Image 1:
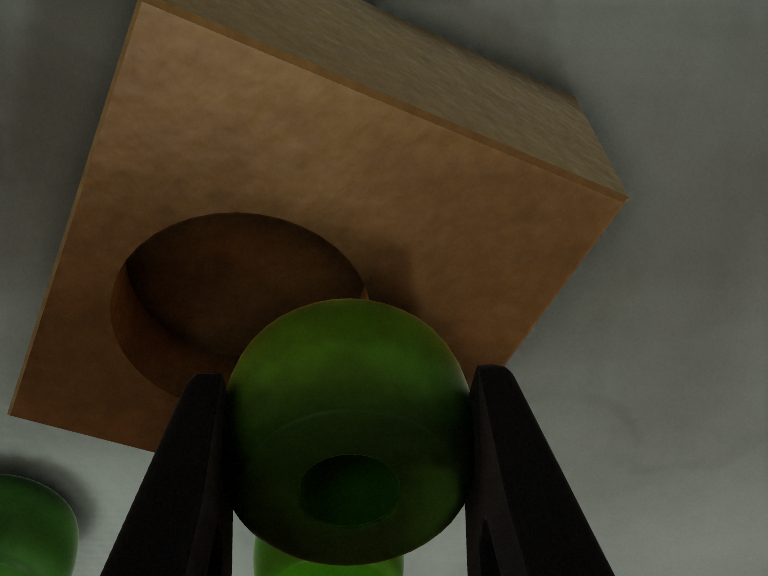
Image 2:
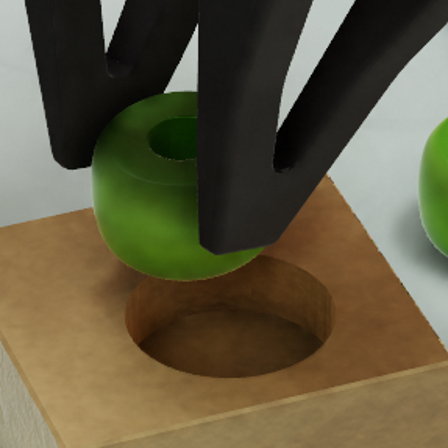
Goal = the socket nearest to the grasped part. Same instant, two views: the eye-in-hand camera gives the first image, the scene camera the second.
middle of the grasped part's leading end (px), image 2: (189, 232)
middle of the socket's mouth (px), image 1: (242, 321)
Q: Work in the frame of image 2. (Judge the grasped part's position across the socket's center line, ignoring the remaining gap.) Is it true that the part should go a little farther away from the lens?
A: No
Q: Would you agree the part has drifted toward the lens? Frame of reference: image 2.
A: No
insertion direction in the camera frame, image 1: [-0.06, -0.61, 0.79]
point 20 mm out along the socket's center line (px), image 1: (230, 442)
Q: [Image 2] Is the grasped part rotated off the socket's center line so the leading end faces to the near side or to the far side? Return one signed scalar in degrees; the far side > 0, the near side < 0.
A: 4
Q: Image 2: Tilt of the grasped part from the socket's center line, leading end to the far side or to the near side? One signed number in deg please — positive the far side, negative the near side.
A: 4
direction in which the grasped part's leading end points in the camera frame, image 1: [-0.05, -0.55, 0.84]
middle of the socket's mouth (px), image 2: (230, 314)
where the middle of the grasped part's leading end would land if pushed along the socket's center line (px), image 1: (345, 343)
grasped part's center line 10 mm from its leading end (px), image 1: (348, 436)
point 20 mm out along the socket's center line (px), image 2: (229, 206)
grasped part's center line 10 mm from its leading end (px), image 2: (186, 181)
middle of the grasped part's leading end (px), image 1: (347, 379)
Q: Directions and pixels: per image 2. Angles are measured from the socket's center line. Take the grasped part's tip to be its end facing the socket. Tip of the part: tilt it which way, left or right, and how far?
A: 2° to the left
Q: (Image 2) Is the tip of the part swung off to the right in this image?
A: Yes.
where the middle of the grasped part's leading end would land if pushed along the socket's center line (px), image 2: (190, 268)
